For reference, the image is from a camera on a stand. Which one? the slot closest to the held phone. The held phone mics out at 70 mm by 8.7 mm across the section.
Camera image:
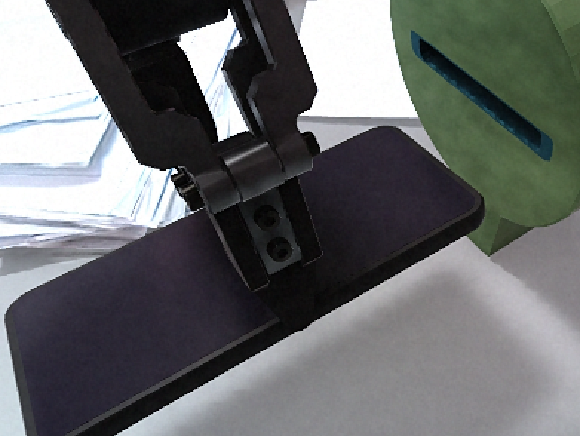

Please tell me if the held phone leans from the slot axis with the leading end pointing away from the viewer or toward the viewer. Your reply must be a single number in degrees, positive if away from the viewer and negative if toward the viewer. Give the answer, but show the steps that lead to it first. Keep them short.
If it were straight, the held phone would be seen about 66° from end-on
It's seen about 67° from end-on
Its rear end leans 67 - 66 = 1° away from the viewer, so its leading end points toward the viewer
Answer: -1

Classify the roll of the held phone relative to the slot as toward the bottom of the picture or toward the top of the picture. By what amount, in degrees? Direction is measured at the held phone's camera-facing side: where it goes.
9° up

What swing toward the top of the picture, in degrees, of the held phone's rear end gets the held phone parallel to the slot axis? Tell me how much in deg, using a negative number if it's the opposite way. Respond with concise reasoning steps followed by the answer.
Leading end at (439, 164)
50 mm back along its center line: (321, 225)
If it were straight, that would be at (323, 228)
The difference has a component of 3.6 px toward the top of the picture
At about 2.89 px/mm, that's 3.6 / 2.89 = 1.2 mm
Its rear end leans asin(1.2 / 50) = 1° that way, so its leading end points toward the bottom of the picture
Answer: -1

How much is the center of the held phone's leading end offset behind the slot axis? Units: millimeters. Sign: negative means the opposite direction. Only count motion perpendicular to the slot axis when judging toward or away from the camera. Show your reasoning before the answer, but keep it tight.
Leading end at (439, 164), slot at (475, 91)
Gap along the axis ≈ 21.3 mm
Pushed straight in, it lands at (483, 140)
Its miss has a component of 14.4 px away from the viewer
Scale that way ≈ 1.32 px/mm
Offset = 14.4 / 1.32 = 10.9 mm
Answer: 10.9
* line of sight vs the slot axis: 60°
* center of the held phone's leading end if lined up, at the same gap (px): (428, 116)
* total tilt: 2°
